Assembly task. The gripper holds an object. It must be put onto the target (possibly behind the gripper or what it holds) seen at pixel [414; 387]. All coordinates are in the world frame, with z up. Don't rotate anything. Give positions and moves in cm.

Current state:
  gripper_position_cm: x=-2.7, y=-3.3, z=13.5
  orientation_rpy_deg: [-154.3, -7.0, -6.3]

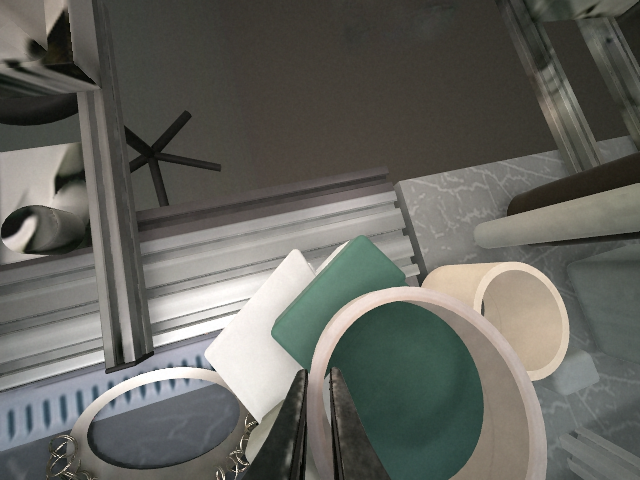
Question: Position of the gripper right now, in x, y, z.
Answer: x=-2.7, y=-3.3, z=13.5

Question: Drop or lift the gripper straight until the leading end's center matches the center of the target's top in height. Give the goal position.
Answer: x=-2.7, y=-3.3, z=12.2

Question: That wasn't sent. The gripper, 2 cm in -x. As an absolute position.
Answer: x=-4.7, y=-3.3, z=13.5
